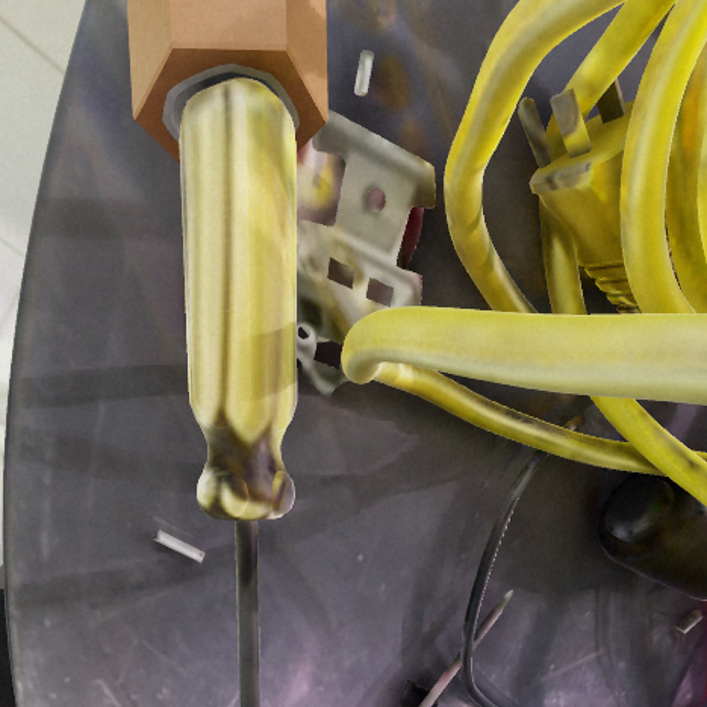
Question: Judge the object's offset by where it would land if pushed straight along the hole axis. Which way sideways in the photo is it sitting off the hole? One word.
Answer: right

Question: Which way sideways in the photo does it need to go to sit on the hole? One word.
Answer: left

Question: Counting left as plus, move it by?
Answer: 1.0 mm

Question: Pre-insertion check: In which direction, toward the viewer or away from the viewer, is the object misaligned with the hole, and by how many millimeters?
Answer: Toward the viewer, 5.0 mm

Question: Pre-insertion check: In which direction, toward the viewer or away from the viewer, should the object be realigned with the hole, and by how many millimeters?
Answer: Away from the viewer, 5.0 mm

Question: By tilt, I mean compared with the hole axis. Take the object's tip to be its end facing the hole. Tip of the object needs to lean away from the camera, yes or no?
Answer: Yes

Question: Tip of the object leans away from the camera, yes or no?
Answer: No
